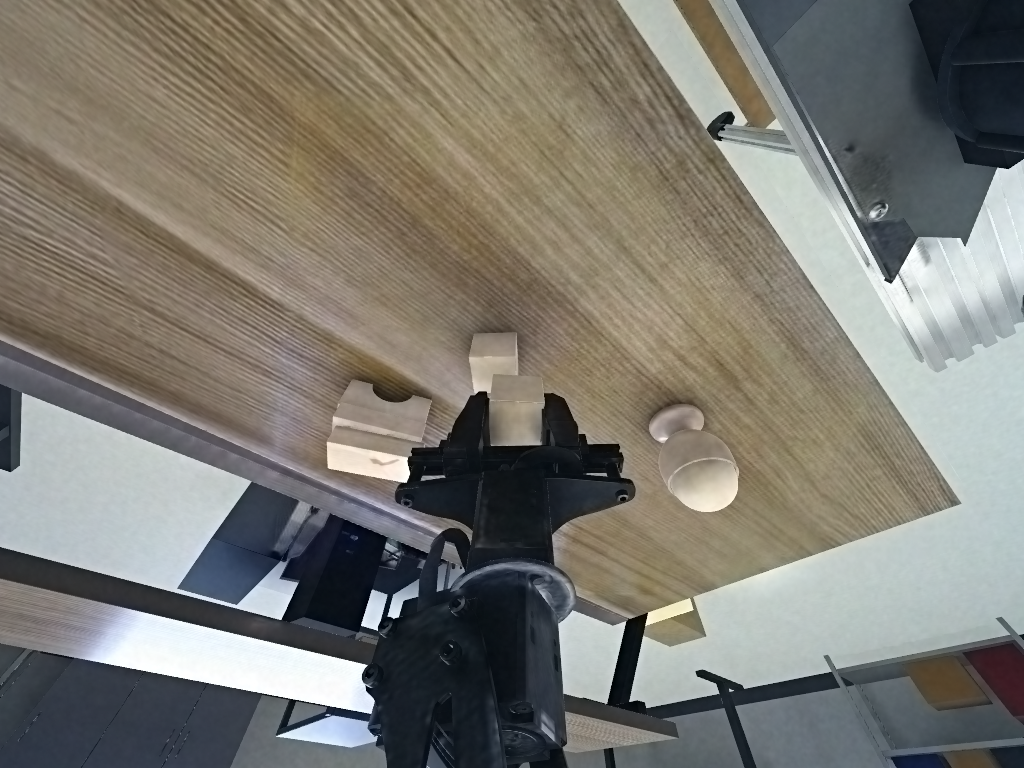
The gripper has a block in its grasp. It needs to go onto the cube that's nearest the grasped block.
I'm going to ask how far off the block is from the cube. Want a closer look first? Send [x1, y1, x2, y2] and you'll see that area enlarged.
[440, 320, 590, 470]
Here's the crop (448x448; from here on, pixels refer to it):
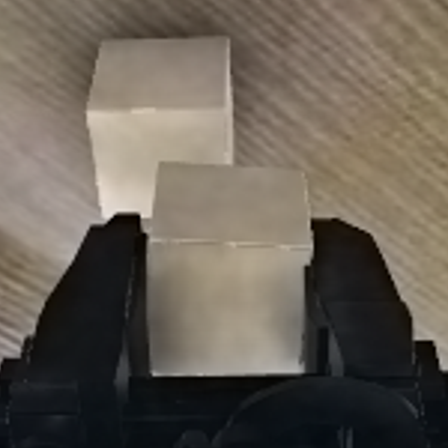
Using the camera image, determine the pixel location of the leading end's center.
(226, 226)
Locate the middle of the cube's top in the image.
(161, 166)
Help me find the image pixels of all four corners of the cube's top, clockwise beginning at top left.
(84, 111), (226, 106), (232, 217), (101, 221)
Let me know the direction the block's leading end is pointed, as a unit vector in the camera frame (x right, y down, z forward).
[0.02, -0.48, 0.88]
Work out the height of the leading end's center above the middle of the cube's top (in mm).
20 mm
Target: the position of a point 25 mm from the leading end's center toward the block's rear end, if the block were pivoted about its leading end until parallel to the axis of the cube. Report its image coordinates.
(225, 312)
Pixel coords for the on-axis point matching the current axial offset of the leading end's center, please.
(155, 224)
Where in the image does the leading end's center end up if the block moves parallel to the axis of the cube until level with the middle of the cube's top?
(227, 168)
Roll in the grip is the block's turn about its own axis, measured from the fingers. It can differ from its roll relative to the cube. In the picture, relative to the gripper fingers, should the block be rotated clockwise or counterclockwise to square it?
It should be rotated counterclockwise.
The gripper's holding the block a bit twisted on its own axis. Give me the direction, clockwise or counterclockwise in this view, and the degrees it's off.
Clockwise, 5°
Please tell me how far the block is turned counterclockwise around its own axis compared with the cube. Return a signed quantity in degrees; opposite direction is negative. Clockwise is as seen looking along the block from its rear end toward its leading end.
-6
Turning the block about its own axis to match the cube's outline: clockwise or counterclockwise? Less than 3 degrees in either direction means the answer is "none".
Counterclockwise
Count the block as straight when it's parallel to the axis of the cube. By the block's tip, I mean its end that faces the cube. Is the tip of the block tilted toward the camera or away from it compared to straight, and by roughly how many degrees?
Away from the camera, 9°
